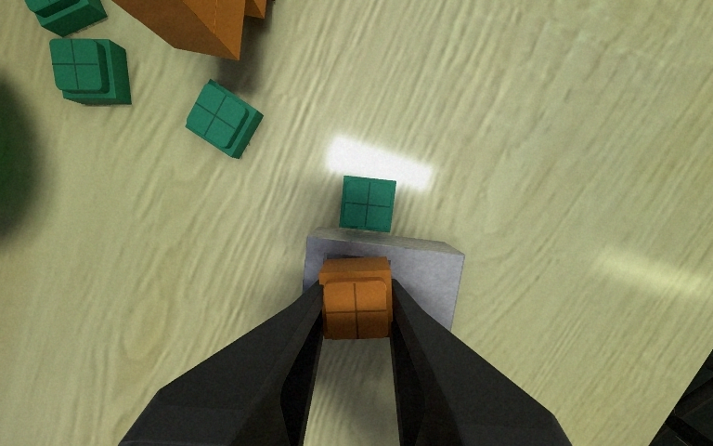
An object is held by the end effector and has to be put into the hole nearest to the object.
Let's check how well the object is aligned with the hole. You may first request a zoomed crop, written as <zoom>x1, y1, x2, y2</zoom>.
<zoom>300, 220, 450, 370</zoom>
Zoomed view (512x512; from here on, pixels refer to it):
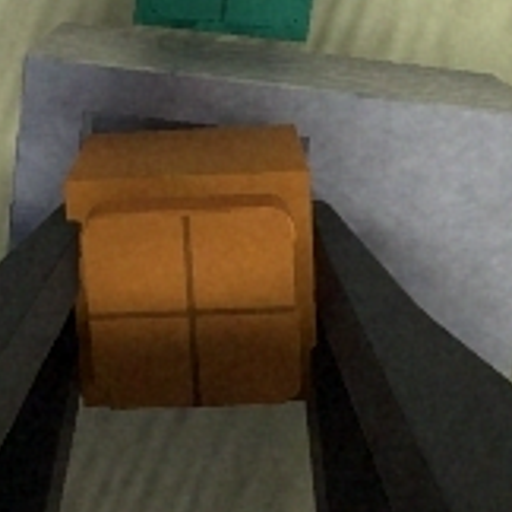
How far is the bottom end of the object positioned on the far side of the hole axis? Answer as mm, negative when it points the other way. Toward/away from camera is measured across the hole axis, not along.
-1.6
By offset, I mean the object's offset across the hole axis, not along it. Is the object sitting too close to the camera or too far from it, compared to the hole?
Too close
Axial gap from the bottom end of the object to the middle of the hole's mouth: 1.7 mm
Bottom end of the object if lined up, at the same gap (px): (182,237)
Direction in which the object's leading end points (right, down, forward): [0.03, -0.16, 0.99]
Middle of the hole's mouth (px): (182,232)
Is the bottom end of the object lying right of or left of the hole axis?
Right
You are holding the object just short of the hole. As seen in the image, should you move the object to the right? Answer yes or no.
No
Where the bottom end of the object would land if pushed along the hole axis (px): (197,224)
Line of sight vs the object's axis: 25°
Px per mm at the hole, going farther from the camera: 6.1
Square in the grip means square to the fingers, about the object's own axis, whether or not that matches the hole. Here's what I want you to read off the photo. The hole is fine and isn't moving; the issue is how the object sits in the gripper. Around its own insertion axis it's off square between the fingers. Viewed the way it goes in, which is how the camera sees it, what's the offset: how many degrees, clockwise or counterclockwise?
5 degrees counterclockwise
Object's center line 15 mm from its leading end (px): (194,277)
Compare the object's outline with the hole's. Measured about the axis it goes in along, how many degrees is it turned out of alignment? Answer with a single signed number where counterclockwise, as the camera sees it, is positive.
+10 degrees
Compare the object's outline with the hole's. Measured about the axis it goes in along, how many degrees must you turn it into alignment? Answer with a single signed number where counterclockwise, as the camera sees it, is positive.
-10 degrees
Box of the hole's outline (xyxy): [60, 109, 310, 352]
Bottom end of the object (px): (197,228)
